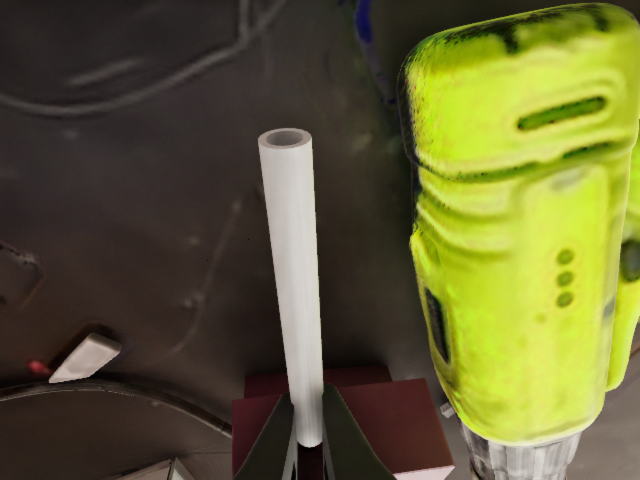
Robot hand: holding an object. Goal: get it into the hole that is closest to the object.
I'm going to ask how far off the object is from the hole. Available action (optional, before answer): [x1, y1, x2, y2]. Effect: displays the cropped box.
[220, 330, 370, 480]
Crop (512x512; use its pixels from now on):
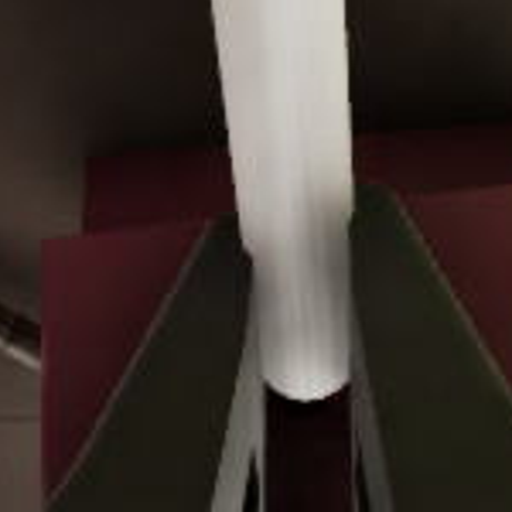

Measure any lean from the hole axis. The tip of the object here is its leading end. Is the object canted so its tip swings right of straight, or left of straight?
Right

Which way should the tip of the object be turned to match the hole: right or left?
Left

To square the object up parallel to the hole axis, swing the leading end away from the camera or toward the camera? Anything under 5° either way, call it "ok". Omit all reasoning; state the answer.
Away

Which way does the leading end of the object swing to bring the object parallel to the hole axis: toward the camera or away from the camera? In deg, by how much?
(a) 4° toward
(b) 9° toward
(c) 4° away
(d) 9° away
d

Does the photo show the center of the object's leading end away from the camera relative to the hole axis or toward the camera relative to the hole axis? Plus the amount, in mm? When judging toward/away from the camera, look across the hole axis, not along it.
Toward, 1.6 mm

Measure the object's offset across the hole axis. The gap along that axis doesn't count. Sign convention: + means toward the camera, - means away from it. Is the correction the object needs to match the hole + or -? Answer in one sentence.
The correction is -.

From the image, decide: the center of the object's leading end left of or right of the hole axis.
Right

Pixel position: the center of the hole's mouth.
(297, 355)

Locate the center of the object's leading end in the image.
(308, 349)

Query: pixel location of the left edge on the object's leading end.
(256, 346)

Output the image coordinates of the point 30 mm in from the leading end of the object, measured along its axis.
(285, 90)

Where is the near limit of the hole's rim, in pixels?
(291, 417)

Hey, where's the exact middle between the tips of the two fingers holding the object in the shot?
(304, 265)

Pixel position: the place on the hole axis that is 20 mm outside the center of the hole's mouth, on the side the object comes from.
(307, 247)

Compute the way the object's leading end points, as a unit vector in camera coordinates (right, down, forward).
[0.03, 0.81, 0.59]

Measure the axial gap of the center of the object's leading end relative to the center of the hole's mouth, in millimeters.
6.1 mm

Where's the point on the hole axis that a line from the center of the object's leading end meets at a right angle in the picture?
(300, 325)

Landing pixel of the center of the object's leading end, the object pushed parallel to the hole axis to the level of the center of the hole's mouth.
(305, 378)
